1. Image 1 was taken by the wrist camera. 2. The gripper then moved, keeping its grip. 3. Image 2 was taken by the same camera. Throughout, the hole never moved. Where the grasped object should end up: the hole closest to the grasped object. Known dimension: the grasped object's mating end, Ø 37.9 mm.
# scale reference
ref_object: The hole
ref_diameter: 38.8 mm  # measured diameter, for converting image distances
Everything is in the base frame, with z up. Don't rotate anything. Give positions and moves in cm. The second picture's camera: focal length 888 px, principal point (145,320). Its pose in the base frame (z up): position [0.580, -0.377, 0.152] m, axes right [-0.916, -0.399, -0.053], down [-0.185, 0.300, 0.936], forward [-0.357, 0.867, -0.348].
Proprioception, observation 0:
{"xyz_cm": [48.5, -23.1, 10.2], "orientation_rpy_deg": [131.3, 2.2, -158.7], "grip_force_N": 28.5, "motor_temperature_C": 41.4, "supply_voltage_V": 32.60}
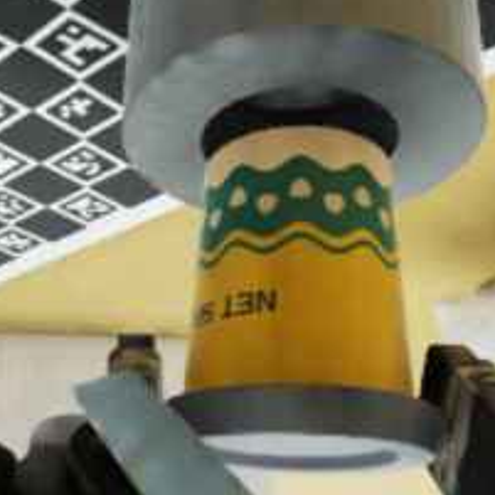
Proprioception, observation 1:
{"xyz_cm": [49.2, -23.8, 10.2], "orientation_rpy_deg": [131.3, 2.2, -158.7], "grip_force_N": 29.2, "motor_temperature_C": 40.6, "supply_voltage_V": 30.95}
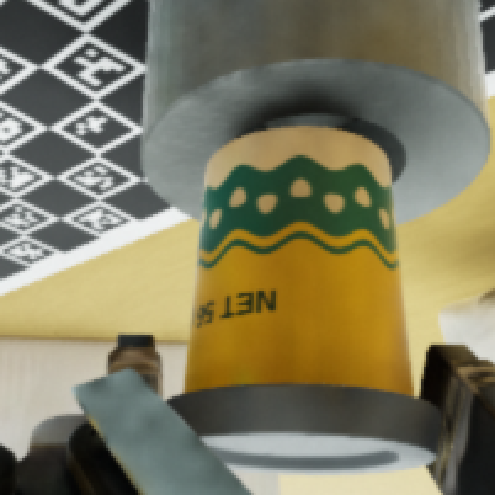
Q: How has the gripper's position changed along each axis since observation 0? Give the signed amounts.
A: [0.7, -0.7, 0.0]
